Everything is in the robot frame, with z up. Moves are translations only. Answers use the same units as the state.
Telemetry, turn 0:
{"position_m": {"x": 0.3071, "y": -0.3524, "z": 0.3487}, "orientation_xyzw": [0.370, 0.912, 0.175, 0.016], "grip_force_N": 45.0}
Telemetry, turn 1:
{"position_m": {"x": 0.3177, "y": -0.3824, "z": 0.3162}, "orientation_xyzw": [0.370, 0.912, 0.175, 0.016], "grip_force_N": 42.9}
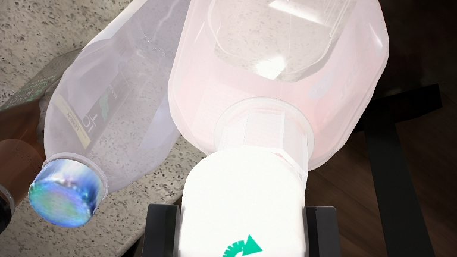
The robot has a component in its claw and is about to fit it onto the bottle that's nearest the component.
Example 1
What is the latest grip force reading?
42.9 N
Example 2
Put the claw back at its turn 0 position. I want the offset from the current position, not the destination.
{"x": -0.0106, "y": 0.0300, "z": 0.0325}
